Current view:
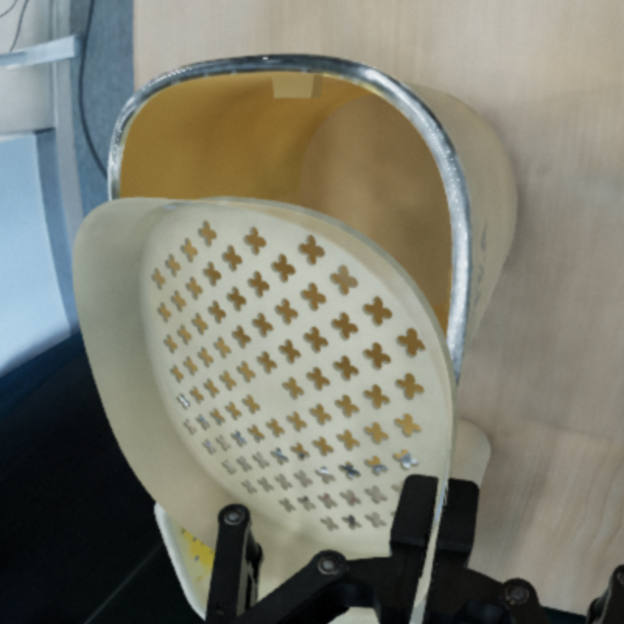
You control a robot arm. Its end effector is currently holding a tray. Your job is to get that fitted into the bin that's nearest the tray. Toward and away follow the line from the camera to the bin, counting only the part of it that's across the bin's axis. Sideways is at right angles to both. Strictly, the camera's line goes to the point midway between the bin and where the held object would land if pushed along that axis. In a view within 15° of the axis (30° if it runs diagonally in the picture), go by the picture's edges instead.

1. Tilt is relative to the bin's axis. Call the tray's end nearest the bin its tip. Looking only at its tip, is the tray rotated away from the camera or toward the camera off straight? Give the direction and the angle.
Toward the camera, 1.7°
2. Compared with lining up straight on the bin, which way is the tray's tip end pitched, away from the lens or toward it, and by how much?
Toward the lens, 1.7°
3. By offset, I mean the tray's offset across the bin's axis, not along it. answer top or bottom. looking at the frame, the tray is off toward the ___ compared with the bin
bottom
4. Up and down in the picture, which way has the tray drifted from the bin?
Down
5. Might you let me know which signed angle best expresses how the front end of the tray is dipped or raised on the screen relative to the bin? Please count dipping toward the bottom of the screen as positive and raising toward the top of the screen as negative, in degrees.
+2.7°
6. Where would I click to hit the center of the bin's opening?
[246, 289]
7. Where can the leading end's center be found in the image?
[274, 394]
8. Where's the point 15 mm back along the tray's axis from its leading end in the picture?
[243, 420]
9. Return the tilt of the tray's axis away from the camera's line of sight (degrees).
51.8
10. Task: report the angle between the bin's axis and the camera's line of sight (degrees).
45.5
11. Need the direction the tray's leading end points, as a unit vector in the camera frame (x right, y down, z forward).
[0.43, -0.39, 0.81]
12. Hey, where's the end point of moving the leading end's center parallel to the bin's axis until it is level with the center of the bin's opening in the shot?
[295, 374]
